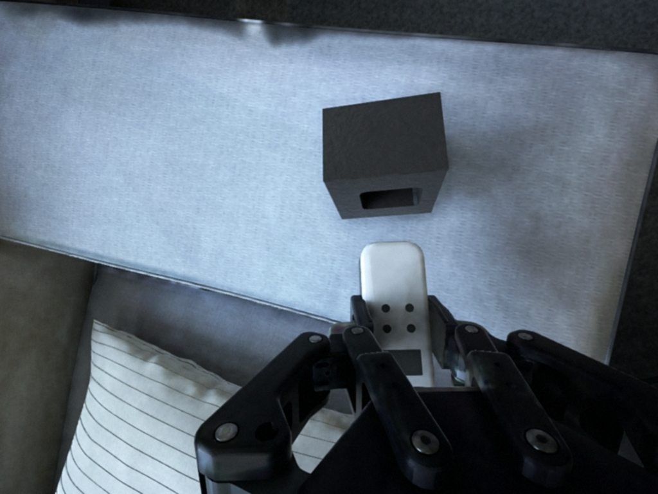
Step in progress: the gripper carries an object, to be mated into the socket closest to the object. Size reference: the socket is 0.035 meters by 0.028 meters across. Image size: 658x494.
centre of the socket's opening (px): (390, 199)
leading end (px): (388, 245)
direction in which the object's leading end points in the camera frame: [-0.02, -0.98, 0.22]
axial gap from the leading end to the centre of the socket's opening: 27 mm
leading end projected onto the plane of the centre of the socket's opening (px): (385, 200)
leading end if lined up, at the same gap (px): (393, 244)
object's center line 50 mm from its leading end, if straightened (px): (393, 335)
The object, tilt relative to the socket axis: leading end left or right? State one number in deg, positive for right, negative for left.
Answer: 0
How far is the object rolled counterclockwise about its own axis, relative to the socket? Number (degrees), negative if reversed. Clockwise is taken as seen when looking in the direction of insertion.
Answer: -10
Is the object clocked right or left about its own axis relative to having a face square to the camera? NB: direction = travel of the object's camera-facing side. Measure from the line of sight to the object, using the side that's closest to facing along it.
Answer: right
